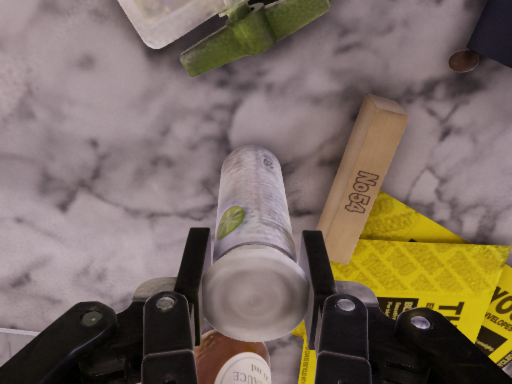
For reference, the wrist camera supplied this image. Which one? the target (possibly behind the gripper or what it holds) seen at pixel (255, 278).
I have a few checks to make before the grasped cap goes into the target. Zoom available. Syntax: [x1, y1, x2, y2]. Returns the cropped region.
[200, 200, 340, 340]
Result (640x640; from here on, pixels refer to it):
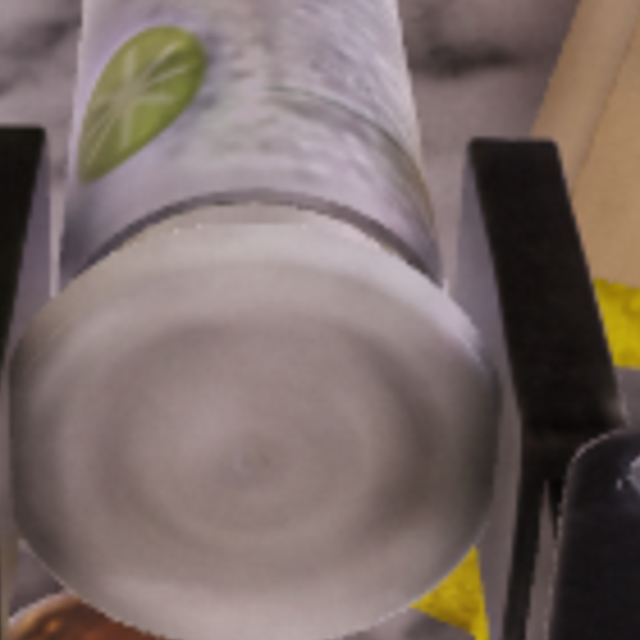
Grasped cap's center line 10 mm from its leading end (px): (250, 453)
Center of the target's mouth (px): (252, 356)
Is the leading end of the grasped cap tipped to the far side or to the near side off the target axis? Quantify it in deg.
2° to the far side
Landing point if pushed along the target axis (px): (250, 340)
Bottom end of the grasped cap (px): (250, 363)
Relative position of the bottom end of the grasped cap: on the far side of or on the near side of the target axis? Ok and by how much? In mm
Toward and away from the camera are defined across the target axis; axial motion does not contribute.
2 mm to the near side
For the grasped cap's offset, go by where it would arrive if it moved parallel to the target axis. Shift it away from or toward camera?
Away
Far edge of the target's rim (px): (257, 502)
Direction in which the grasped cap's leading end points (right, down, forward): [0.00, -0.45, 0.89]
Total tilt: 2°
